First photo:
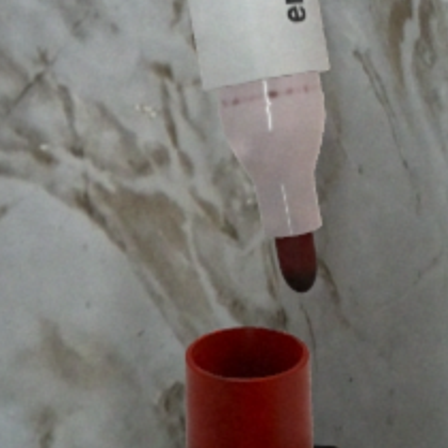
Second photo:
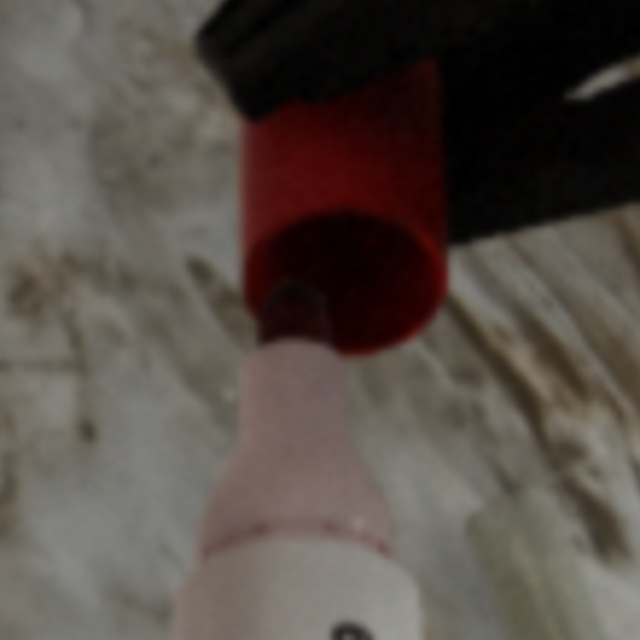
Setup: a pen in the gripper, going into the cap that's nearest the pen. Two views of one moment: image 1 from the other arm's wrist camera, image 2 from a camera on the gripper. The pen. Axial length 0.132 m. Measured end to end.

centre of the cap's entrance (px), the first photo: (247, 351)
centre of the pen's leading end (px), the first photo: (303, 292)
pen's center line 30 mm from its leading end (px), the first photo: (262, 52)
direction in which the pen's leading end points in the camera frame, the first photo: [0.17, 0.98, 0.05]
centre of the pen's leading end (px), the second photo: (292, 285)
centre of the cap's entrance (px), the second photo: (344, 284)
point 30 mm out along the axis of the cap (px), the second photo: (356, 572)
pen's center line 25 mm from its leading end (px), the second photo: (295, 581)
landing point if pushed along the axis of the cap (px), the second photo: (292, 224)
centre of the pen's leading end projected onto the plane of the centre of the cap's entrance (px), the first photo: (303, 349)
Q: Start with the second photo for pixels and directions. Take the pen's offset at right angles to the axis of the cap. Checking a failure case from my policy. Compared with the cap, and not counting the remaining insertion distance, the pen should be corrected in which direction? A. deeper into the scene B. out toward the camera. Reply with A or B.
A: A
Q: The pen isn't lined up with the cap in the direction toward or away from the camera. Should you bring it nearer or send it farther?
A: Farther
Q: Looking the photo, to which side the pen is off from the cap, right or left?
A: Left
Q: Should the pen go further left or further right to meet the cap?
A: right
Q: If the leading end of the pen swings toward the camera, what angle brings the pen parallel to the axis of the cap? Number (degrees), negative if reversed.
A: -10.4
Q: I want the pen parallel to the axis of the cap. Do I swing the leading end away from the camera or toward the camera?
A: away
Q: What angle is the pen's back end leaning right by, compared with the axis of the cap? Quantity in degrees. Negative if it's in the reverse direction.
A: -0.3
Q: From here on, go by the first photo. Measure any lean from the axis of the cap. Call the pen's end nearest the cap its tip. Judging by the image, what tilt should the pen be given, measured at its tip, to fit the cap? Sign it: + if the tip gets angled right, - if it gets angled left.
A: -9.2°
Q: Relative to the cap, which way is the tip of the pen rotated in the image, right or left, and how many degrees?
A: Right, 9.2 degrees
